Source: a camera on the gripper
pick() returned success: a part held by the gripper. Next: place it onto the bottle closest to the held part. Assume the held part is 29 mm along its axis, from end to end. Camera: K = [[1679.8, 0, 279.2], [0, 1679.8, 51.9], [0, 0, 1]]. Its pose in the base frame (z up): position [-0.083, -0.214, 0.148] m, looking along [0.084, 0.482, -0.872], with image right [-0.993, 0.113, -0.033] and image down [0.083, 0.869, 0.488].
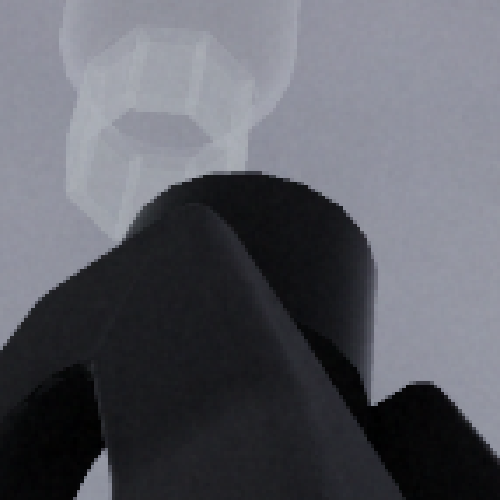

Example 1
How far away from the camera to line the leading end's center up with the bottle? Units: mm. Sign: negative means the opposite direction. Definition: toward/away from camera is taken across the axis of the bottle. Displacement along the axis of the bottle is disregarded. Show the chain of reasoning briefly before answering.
Leading end at (248,270), bottle at (154,172)
Gap along the axis ≈ 6.8 mm
Pushed straight on, it lands at (252,216)
Its miss has a component of 30.7 px away from the camera
Scale that way ≈ 11.13 px/mm
Offset = 30.7 / 11.13 = 2.8 mm
=> -2.8
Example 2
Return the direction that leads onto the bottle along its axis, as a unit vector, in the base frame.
[0.00, 0.00, -1.00]
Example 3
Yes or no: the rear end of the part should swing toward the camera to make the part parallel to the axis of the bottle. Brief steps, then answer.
If it were straight, the part would be seen about 37° from end-on
It's seen about 42° from end-on
Its rear end leans 42 - 37 = 5° away from the camera, so its leading end points toward the camera
=> yes
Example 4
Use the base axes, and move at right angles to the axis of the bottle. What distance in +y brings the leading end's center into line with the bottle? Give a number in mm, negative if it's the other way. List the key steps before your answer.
Move right ≈ -7.7 mm, along [-0.97, 0.24, 0.00]
Move away from the camera ≈ -2.8 mm, along [0.24, 0.97, 0.00]
y: -7.7 × 0.24 + -2.8 × 0.97 = -4.6 mm
=> -4.6
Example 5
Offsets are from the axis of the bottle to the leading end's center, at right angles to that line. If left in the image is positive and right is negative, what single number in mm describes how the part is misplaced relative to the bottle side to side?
-7.7 mm
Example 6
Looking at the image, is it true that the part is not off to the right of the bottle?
No
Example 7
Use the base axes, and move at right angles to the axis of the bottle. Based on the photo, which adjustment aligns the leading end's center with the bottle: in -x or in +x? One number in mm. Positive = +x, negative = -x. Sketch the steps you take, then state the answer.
Move right ≈ -7.7 mm, along [-0.97, 0.24, 0.00]
Move away from the camera ≈ -2.8 mm, along [0.24, 0.97, 0.00]
x: -7.7 × -0.97 + -2.8 × 0.24 = 6.8 mm
=> 6.8
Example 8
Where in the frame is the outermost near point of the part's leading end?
(263,170)
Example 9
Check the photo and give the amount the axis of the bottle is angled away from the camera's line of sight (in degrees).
34
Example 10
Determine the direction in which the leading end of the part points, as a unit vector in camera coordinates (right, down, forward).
[0.09, -0.56, 0.82]
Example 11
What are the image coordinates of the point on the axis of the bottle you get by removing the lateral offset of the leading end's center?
(144,226)
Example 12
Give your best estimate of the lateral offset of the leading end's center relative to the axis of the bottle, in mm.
8.2
